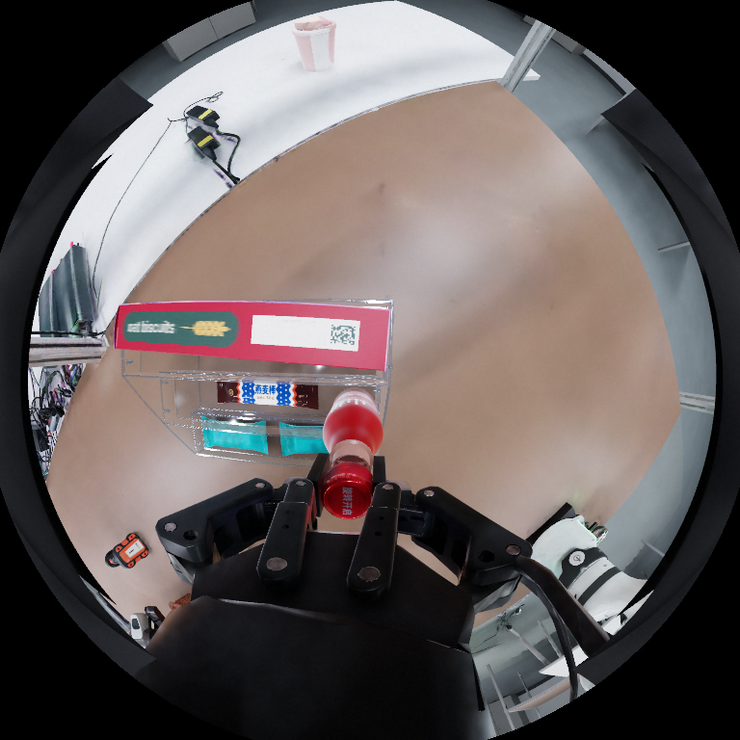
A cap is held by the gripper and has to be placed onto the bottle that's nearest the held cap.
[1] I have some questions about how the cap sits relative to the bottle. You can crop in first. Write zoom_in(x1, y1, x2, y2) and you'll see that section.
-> zoom_in(300, 420, 400, 520)
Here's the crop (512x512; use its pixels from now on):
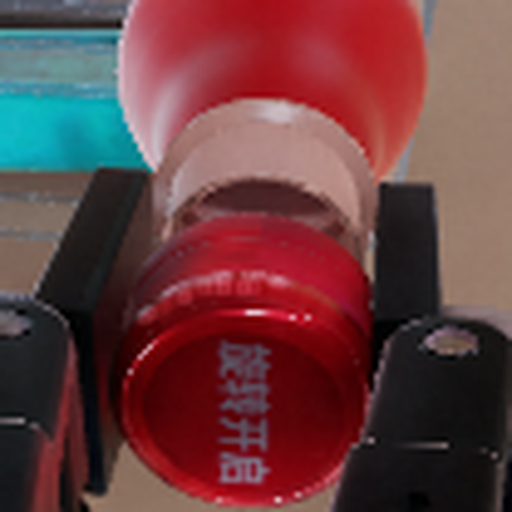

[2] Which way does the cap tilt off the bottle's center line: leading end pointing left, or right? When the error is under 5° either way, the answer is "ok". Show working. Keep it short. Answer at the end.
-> Leading end at [255, 319]
10 mm back along its center line: [249, 366]
If it were straight, that would be at [252, 363]
The difference has a component of 2.4 px left
At about 9.54 px/mm, that's 2.4 / 9.54 = 0.3 mm
Its rear end leans asin(0.3 / 10) = 2° that way, so its leading end points right
Final answer: ok

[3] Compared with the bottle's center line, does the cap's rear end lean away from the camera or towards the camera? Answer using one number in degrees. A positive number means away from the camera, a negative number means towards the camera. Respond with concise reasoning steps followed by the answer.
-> If it were straight, the cap would be seen about 28° from end-on
It's seen about 31° from end-on
Its rear end leans 31 - 28 = 3° away from the camera, so its leading end points towards the camera
Final answer: +3

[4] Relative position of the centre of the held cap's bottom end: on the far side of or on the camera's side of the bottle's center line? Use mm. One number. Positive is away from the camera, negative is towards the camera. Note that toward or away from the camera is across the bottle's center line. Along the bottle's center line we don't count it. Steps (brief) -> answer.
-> Leading end at [255, 319], bottle at [260, 266]
Gap along the axis ≈ 4.8 mm
Pushed straight on, it lands at [257, 300]
Its miss has a component of 33.8 px away from the camera
Scale that way ≈ 7.62 px/mm
Offset = 33.8 / 7.62 = 4.4 mm
Final answer: +4.4

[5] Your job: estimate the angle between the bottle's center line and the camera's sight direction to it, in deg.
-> 26°

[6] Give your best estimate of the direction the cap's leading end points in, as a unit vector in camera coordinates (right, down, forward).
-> [-0.01, -0.12, 0.99]

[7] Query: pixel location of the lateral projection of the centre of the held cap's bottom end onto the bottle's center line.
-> [259, 285]
